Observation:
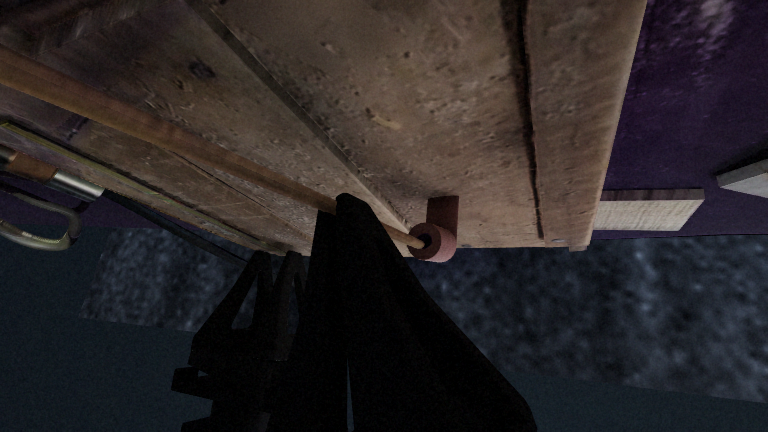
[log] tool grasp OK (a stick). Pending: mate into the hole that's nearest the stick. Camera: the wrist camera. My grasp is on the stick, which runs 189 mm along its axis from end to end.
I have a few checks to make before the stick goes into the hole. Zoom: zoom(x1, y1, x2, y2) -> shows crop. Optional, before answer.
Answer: zoom(370, 190, 470, 290)
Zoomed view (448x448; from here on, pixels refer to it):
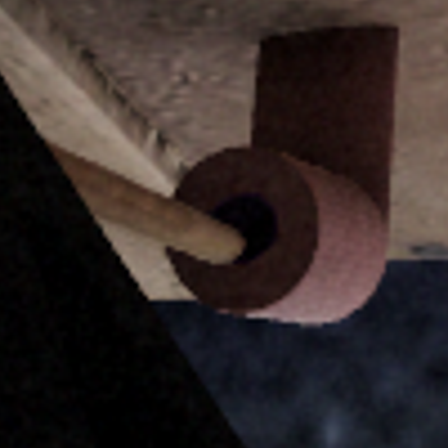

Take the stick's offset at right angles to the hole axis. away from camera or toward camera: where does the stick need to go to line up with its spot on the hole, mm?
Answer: toward camera, 0.8 mm

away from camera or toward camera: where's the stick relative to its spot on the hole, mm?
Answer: away from camera, 0.8 mm

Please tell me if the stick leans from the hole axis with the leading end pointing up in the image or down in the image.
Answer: down

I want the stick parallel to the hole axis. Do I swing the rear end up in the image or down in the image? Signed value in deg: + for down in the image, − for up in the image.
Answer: +4

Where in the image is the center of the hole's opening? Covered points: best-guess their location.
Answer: [240, 228]

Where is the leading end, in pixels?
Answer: [224, 246]

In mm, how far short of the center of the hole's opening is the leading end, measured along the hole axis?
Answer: 1.0 mm

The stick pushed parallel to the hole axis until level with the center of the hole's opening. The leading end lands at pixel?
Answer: [228, 247]

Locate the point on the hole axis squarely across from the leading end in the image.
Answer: [236, 227]
